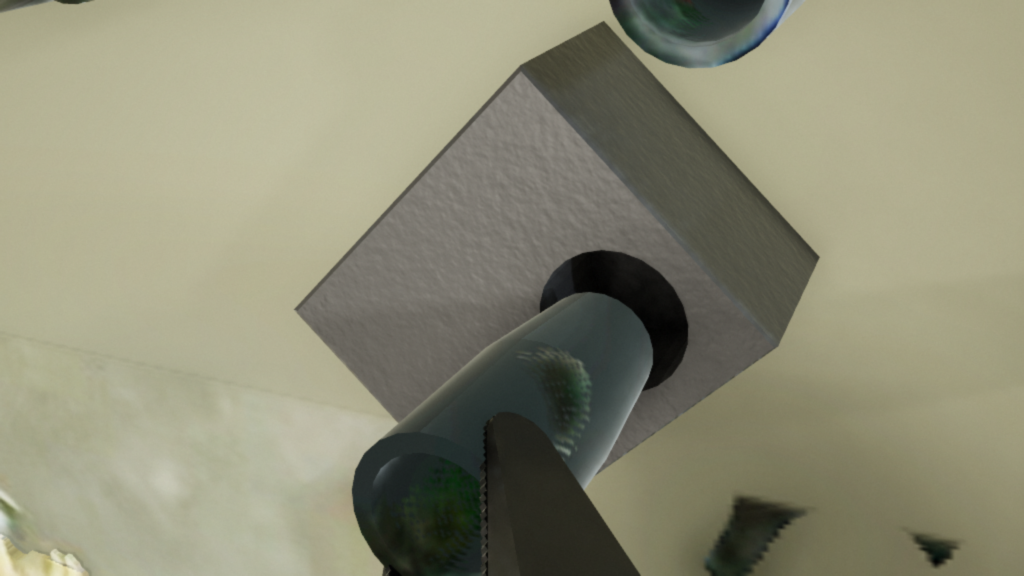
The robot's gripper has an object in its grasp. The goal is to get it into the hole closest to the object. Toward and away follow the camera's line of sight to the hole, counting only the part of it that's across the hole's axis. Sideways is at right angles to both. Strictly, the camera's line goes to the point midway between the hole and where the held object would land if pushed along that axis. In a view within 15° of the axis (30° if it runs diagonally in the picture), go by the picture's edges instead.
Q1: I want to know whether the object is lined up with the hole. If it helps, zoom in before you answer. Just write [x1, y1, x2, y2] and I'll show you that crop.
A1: [340, 66, 850, 576]
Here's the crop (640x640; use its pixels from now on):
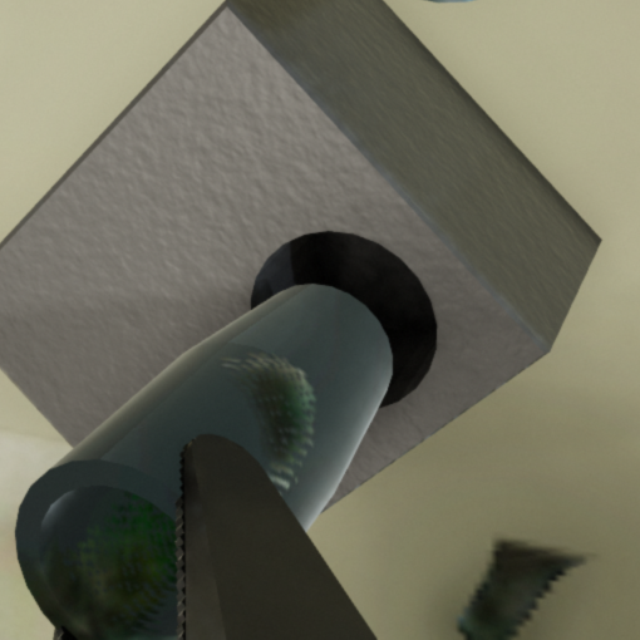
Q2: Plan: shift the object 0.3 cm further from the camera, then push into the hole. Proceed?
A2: No. That move goes the wrong way. Swing the object's tail end 2 degrees to the right, pivoting on its leading end. Move the object 0.3 cm nearer to the camera. Then push it straight in.
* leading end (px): (321, 353)
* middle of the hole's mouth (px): (341, 323)
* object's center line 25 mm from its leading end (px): (239, 443)
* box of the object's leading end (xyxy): [252, 282, 393, 421]
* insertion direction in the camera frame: [0.40, -0.38, 0.84]
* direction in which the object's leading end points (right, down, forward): [0.43, -0.35, 0.83]
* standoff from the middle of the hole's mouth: 0.3 cm
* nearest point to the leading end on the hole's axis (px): (333, 333)
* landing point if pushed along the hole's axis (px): (330, 342)
